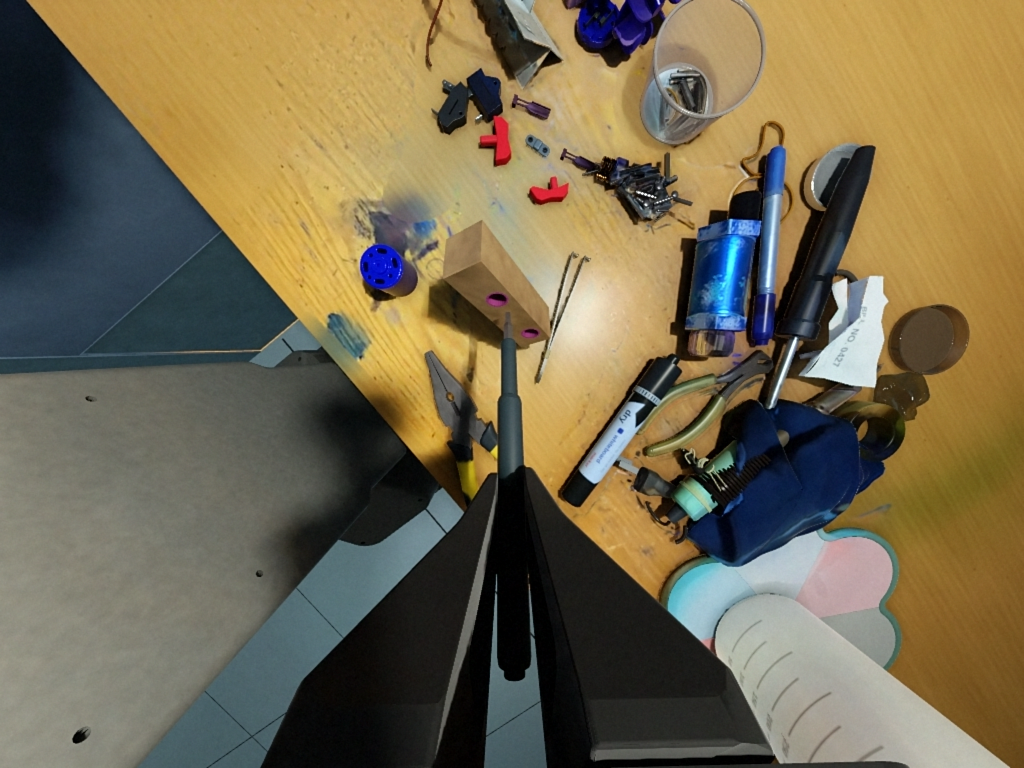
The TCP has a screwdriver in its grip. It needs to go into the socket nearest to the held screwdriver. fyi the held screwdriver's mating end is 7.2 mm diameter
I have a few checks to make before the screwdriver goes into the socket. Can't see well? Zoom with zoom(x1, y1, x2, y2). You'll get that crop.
zoom(460, 270, 560, 370)
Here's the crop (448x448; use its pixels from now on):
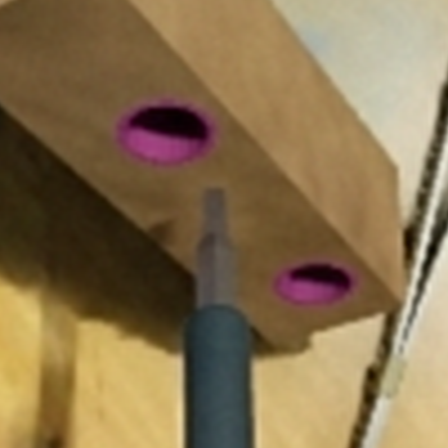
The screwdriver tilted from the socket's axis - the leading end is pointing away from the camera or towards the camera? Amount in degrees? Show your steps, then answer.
If it were straight, the screwdriver would be seen about 55° from end-on
It's seen about 50° from end-on
Its tail end leans 55 - 50 = 5° towards the camera, so its leading end points away from the camera
Answer: 5° away
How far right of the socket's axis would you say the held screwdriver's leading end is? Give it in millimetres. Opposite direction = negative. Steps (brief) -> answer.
Leading end at (214, 189), socket at (166, 133)
Gap along the axis ≈ 7.3 mm
Pushed straight in, it lands at (213, 134)
Its miss has a component of 47.5 px right
Scale that way ≈ 8.92 px/mm
Offset = 47.5 / 8.92 = 5.3 mm
Answer: 5.3
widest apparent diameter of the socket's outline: 85 px
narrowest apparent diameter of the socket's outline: 54 px
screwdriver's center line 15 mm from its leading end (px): (216, 302)
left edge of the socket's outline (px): (123, 133)
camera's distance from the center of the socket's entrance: 15.6 cm
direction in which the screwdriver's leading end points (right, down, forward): [-0.02, -0.90, 0.44]
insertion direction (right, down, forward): [-0.01, -0.93, 0.37]
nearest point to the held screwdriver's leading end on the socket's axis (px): (165, 188)
